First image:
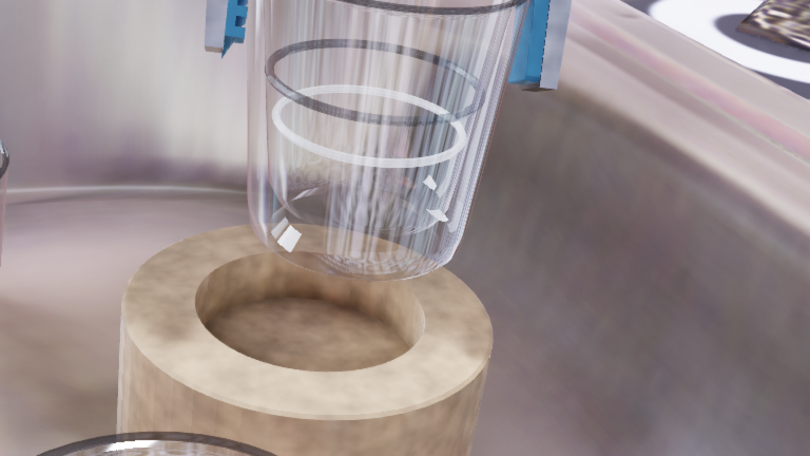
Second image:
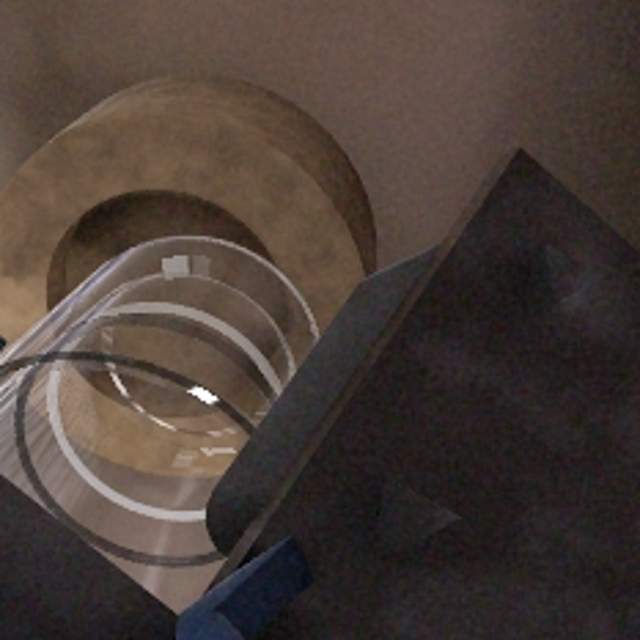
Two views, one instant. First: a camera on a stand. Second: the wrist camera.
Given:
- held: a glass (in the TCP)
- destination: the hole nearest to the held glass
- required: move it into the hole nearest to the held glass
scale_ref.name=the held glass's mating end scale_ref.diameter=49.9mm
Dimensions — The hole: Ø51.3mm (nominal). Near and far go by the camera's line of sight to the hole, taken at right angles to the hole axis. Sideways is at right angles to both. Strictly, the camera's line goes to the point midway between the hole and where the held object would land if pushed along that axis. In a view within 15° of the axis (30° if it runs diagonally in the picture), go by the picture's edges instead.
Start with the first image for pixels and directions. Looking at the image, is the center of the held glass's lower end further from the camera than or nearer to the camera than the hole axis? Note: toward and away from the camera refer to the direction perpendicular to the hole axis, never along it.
further
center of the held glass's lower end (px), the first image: (355, 231)
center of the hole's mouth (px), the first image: (311, 306)
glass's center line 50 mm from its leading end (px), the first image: (384, 14)
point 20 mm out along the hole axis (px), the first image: (321, 226)
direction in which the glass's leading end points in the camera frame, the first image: [-0.14, 0.88, 0.45]
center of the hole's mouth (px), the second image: (163, 309)
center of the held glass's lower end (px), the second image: (197, 349)
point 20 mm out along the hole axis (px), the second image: (138, 351)
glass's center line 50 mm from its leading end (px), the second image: (126, 496)
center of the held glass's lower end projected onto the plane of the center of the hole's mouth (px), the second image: (213, 314)
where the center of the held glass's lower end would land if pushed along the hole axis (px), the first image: (346, 294)
